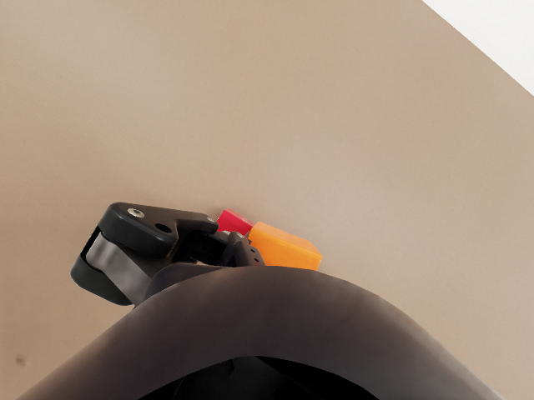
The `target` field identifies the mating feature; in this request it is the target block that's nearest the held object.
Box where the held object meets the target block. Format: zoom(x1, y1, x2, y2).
zoom(120, 130, 390, 400)
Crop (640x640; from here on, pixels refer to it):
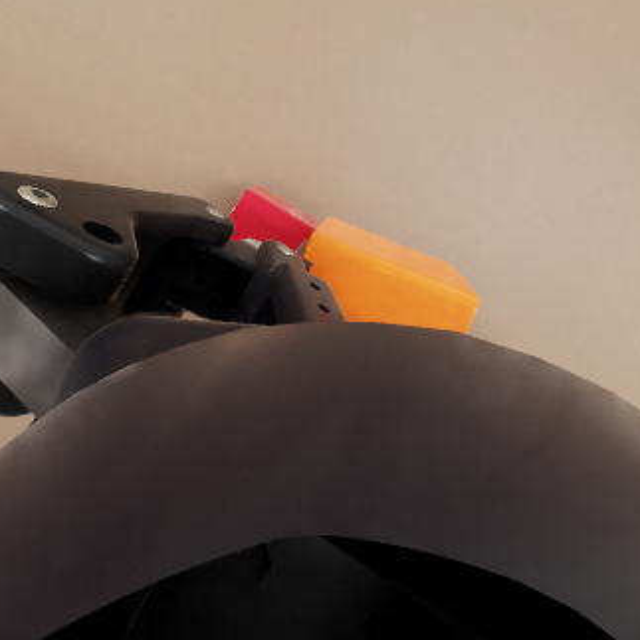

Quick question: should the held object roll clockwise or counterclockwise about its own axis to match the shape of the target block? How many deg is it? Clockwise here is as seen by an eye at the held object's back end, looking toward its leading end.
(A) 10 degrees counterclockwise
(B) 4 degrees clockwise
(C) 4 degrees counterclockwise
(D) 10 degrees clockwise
D

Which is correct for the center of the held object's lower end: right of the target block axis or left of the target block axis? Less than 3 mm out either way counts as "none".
Right

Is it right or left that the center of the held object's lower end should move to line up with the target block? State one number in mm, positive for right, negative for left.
-36.6

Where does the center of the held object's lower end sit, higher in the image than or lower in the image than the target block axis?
Lower

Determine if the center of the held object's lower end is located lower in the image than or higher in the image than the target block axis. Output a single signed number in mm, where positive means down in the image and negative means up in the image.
9.0

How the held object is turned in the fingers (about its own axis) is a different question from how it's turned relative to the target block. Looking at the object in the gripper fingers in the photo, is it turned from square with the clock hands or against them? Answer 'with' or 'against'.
against

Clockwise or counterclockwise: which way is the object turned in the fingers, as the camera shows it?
counterclockwise

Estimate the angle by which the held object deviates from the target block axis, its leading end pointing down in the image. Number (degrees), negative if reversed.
0

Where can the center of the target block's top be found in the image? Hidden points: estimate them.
[267, 275]

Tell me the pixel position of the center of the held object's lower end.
[366, 301]

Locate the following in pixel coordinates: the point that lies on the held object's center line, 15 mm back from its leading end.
[365, 313]

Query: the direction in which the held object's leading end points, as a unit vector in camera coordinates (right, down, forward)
[0.05, 0.01, 1.00]

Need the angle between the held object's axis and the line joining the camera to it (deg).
15

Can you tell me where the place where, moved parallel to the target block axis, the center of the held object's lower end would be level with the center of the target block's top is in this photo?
[363, 296]

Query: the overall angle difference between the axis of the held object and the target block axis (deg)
9
